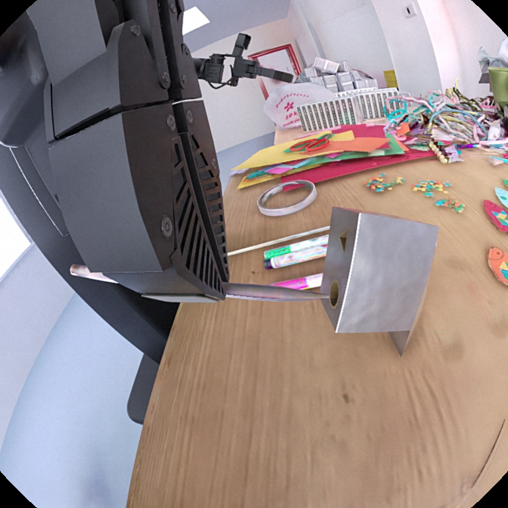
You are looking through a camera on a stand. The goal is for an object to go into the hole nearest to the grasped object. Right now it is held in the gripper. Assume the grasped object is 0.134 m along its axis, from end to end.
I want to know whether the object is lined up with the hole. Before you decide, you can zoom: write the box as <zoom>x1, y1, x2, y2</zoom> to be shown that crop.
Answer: <zoom>250, 240, 360, 350</zoom>
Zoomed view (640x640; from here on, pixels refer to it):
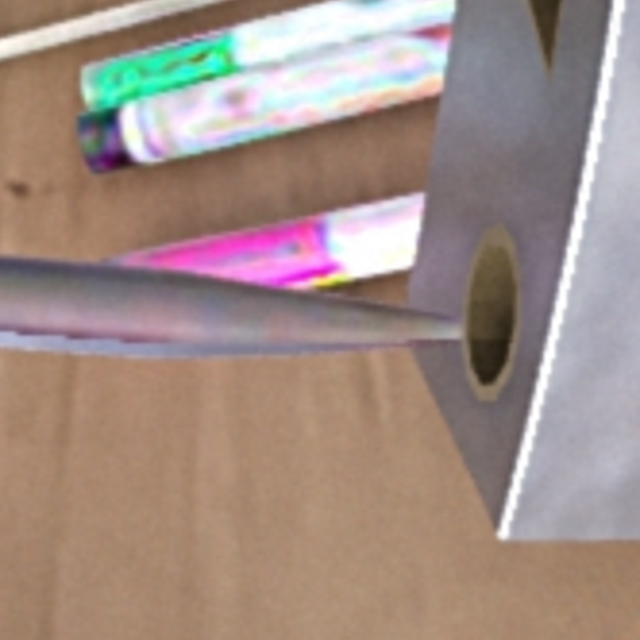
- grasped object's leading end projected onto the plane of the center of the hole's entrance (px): [508, 331]
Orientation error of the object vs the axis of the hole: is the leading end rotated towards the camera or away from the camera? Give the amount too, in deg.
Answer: 0 degrees
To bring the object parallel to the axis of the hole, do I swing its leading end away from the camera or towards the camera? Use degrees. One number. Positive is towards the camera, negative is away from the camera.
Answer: 0
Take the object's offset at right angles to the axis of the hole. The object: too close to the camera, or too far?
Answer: Too close
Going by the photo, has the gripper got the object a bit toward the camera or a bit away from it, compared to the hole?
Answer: A bit toward the camera, 4.5 mm.
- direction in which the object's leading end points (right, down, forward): [1.00, 0.08, -0.03]
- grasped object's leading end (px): [457, 329]
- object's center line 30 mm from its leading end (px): [67, 305]
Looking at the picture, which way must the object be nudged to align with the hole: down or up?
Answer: Up
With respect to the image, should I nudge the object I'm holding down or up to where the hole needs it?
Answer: up
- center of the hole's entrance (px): [490, 313]
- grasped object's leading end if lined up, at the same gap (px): [442, 310]
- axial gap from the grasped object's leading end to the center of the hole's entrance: 4.1 mm
